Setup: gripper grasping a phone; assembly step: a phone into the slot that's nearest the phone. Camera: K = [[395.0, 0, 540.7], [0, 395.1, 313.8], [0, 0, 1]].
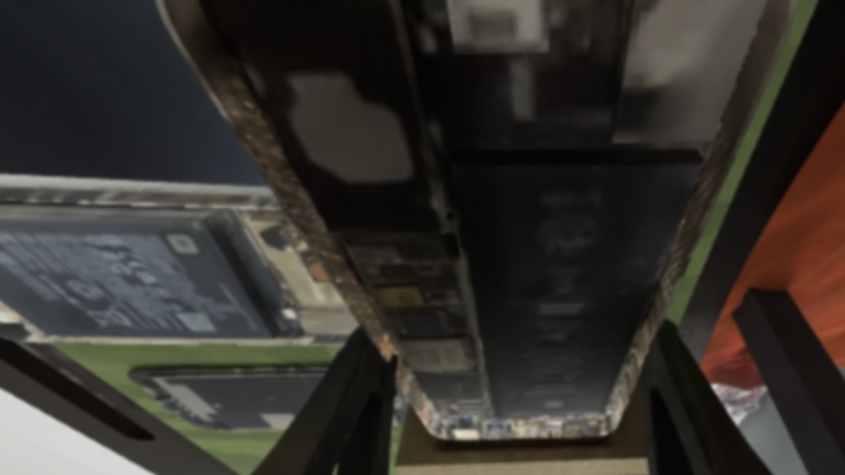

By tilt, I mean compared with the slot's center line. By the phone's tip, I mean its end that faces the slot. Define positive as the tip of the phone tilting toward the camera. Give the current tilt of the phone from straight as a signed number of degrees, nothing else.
-7
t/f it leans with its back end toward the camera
true
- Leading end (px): (524, 431)
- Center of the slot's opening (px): (524, 438)
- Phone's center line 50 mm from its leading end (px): (518, 367)
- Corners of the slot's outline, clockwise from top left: (435, 430), (613, 425), (617, 446), (432, 451)
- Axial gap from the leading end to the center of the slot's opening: 2 mm
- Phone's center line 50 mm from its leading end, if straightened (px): (517, 349)
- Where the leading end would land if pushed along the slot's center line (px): (524, 434)
